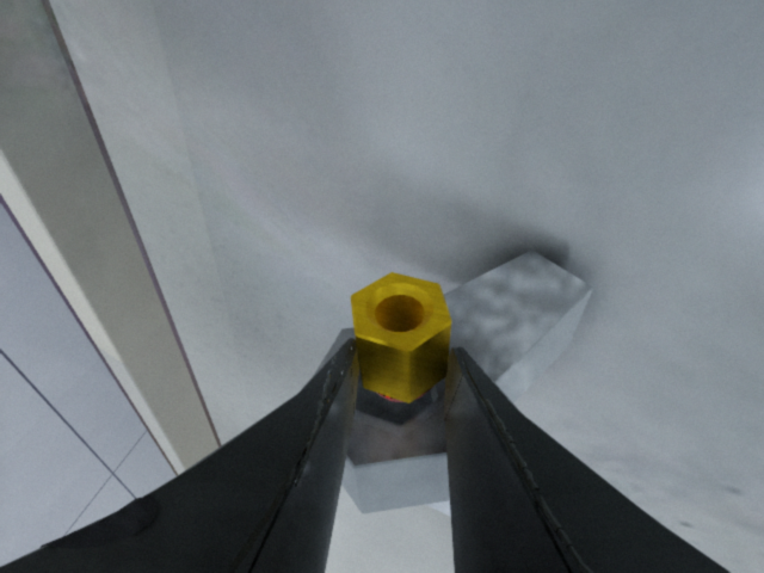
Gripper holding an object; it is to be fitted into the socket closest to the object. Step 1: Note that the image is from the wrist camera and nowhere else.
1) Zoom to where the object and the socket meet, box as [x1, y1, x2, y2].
[280, 320, 530, 570]
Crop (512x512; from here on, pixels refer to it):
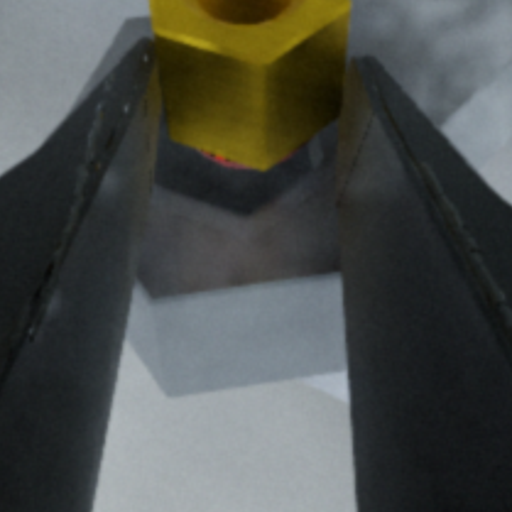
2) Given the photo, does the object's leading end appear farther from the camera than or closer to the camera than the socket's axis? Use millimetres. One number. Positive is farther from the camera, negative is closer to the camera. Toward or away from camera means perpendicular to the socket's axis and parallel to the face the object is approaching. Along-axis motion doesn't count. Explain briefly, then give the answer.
Leading end at (248, 109), socket at (230, 128)
Gap along the axis ≈ 7.3 mm
Pushed straight in, it lands at (248, 139)
Its miss has a component of 11.4 px closer to the camera
Scale that way ≈ 6.12 px/mm
Offset = 11.4 / 6.12 = 1.9 mm
Answer: -1.9
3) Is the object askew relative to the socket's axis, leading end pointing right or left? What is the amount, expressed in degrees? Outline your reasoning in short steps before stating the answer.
Leading end at (248, 109)
20 mm back along its center line: (245, 13)
If it were straight, that would be at (248, 11)
The difference has a component of 3.0 px left
At about 8.46 px/mm, that's 3.0 / 8.46 = 0.4 mm
Its tail end leans asin(0.4 / 20) = 1° that way, so its leading end points right
Answer: right, 1 degree
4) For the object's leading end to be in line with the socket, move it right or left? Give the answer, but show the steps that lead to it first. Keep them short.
Leading end at (248, 109), socket at (230, 128)
Gap along the axis ≈ 7.3 mm
Pushed straight in, it lands at (248, 139)
Its miss has a component of 17.6 px right
Scale that way ≈ 7.13 px/mm
Offset = 17.6 / 7.13 = 2.5 mm
Answer: left
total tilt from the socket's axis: 1 degree
